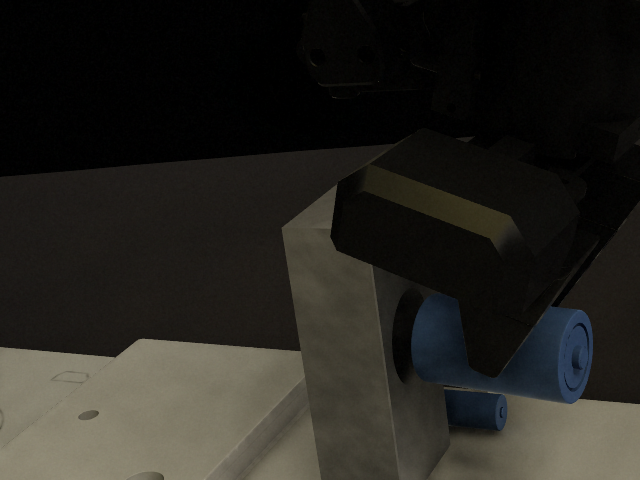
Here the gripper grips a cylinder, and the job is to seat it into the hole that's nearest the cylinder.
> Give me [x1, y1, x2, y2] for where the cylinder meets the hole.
[310, 150, 640, 480]
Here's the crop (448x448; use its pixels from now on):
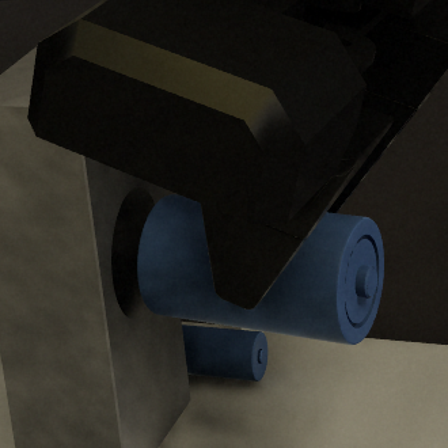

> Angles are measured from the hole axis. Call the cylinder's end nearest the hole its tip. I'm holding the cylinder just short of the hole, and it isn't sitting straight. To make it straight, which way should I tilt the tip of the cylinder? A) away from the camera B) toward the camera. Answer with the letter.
B

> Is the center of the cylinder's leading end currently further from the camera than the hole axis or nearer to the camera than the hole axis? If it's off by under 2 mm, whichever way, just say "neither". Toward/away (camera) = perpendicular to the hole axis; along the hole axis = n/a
neither

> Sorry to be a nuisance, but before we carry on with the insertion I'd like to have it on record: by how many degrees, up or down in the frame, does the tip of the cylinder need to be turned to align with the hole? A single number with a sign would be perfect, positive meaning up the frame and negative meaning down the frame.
-4°

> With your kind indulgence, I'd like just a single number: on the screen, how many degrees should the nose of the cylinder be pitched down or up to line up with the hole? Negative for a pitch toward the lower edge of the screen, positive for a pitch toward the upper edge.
-4°

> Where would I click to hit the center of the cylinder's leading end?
[163, 254]

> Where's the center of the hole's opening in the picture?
[137, 252]

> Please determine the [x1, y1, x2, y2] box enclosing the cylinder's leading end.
[134, 194, 190, 314]

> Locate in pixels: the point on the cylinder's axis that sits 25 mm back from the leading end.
[245, 265]

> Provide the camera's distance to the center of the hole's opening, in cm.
49.9 cm

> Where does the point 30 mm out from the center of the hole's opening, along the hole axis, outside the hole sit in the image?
[240, 258]

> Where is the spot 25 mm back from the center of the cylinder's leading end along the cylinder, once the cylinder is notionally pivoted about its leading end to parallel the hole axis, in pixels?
[249, 258]

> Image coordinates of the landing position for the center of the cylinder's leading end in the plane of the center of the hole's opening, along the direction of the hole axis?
[137, 252]

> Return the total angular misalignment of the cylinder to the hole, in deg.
7
